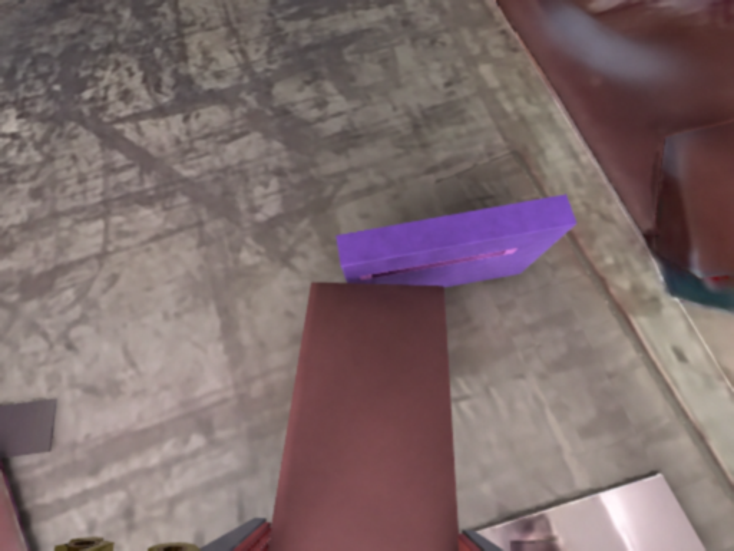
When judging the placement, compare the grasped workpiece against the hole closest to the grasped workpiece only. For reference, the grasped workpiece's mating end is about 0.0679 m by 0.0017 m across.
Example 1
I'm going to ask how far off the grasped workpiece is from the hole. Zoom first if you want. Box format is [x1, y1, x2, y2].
[60, 121, 490, 551]
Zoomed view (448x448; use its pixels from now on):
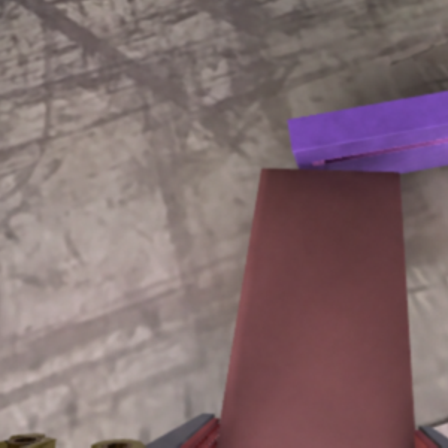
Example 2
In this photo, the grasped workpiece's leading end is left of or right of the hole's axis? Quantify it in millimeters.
left, 33.1 mm
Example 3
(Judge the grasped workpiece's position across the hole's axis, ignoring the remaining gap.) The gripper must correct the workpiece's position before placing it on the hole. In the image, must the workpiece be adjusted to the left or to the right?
To the right
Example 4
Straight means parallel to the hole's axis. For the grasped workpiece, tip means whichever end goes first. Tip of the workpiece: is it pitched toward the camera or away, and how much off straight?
Away, 17°
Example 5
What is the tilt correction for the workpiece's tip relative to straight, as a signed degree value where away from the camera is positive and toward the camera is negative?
-17°
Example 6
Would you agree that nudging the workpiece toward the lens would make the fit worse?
Yes
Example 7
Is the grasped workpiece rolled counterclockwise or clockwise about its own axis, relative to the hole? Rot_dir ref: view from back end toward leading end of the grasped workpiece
clockwise
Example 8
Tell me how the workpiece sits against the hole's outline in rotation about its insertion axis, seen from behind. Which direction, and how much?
Clockwise, 3 degrees
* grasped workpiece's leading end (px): [330, 169]
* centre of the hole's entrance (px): [393, 149]
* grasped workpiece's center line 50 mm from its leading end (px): [325, 270]
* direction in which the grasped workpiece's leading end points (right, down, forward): [0.06, -0.84, 0.53]
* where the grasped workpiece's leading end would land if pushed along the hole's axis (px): [328, 156]
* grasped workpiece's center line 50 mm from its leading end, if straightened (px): [349, 273]
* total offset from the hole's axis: 35.0 mm
